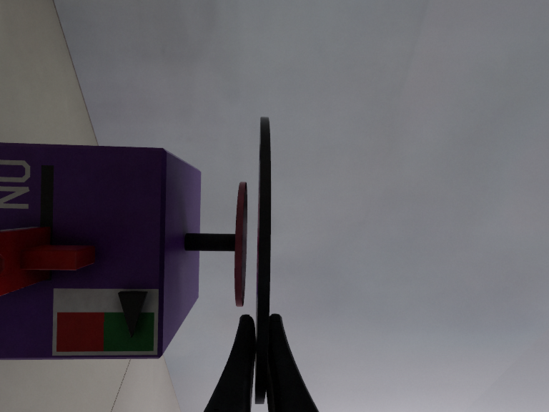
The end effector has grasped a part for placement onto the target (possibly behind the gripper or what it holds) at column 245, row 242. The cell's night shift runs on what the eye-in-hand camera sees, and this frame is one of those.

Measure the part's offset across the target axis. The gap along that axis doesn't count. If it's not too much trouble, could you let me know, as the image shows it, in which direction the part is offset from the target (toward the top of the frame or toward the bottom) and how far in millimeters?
Toward the bottom of the frame, 5 mm

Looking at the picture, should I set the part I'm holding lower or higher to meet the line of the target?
higher
